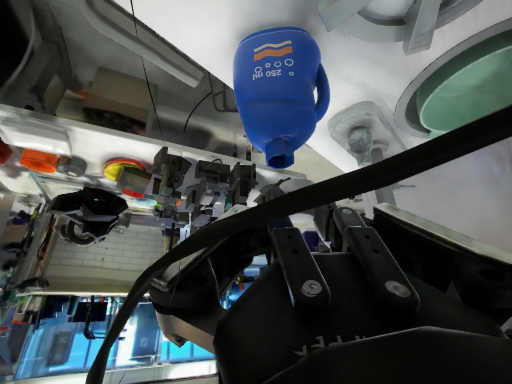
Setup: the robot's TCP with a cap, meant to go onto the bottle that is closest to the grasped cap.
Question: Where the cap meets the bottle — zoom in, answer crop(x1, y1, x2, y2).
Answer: crop(240, 120, 350, 230)
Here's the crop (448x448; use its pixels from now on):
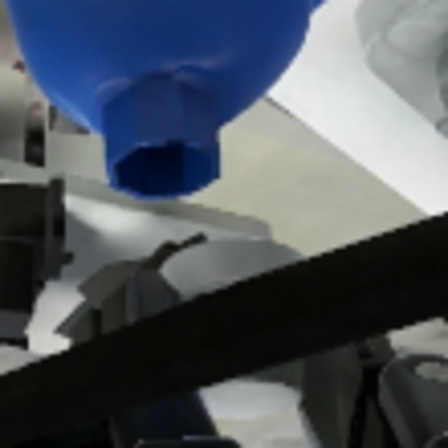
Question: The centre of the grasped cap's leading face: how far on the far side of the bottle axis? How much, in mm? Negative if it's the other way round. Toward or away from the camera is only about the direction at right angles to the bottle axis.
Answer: 13.0
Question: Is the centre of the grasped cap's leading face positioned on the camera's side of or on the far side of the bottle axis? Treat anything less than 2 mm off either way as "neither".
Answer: far side
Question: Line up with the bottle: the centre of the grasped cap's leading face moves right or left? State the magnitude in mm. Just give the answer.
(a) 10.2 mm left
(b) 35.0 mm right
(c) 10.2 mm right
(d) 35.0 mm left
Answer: a
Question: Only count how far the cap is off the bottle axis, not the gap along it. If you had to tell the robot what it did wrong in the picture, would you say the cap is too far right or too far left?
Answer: I'd say it's too far right.
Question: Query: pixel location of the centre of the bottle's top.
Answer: (163, 171)
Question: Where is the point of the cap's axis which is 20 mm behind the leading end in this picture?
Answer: (242, 381)
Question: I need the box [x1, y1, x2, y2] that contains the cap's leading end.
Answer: [160, 235, 308, 300]
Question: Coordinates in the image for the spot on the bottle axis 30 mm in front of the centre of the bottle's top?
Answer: (175, 340)
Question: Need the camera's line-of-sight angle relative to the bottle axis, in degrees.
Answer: 59 degrees
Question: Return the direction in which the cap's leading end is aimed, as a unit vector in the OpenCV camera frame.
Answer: [0.00, -0.91, 0.41]
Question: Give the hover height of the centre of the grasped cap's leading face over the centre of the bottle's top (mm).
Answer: 12.9 mm
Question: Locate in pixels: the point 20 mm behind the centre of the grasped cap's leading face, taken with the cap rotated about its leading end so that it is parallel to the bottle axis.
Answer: (244, 381)
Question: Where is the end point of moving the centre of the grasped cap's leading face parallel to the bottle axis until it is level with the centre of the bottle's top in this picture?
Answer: (227, 203)
